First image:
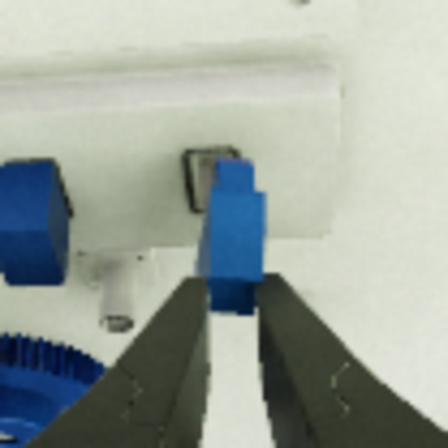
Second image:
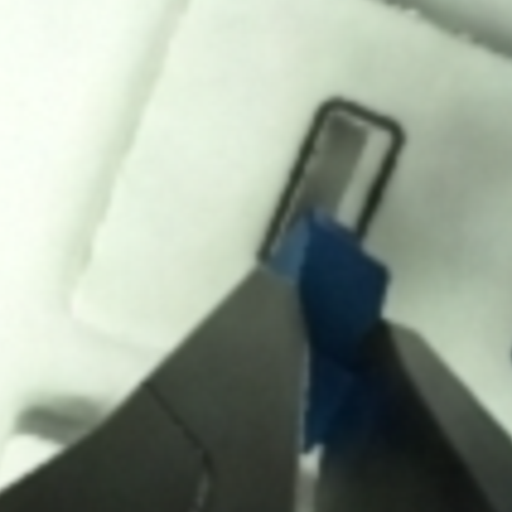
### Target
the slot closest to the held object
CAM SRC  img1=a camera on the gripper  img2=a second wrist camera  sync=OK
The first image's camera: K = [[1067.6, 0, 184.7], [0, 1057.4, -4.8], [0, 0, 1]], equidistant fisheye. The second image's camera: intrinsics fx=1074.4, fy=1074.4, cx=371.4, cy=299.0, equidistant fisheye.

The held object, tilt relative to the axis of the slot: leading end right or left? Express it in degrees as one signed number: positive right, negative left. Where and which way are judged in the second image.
+5
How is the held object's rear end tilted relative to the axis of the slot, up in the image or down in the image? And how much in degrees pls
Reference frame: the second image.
Down, 11°
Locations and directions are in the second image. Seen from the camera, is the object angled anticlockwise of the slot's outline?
No
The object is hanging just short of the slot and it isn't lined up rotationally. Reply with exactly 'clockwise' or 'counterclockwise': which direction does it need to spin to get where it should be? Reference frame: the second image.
counterclockwise
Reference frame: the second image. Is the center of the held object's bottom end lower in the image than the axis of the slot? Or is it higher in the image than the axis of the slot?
Lower
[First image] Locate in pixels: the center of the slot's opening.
(213, 182)
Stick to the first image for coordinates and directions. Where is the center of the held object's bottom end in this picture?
(227, 193)
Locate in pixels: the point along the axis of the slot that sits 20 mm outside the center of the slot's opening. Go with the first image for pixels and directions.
(217, 267)
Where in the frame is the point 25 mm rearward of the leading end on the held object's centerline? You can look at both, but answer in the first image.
(231, 293)
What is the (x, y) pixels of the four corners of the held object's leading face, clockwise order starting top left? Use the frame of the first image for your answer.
(216, 156), (253, 159), (237, 228), (202, 225)
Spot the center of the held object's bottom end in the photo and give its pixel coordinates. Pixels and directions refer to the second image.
(287, 281)
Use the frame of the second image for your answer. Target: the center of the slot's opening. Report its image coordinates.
(330, 198)
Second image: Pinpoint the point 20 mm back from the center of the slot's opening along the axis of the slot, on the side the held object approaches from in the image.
(360, 228)
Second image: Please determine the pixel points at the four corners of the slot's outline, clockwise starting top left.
(333, 111), (390, 135), (328, 283), (271, 261)
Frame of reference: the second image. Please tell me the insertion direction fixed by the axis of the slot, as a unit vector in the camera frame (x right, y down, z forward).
[-0.19, -0.24, 0.95]
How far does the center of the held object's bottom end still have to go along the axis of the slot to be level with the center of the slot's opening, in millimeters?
9.6 mm
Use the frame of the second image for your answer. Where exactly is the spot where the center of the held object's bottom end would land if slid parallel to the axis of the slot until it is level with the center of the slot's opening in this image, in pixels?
(278, 263)
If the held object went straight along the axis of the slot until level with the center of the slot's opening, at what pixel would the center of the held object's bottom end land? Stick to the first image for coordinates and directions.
(225, 152)
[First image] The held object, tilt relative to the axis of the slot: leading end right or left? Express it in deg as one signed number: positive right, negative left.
0
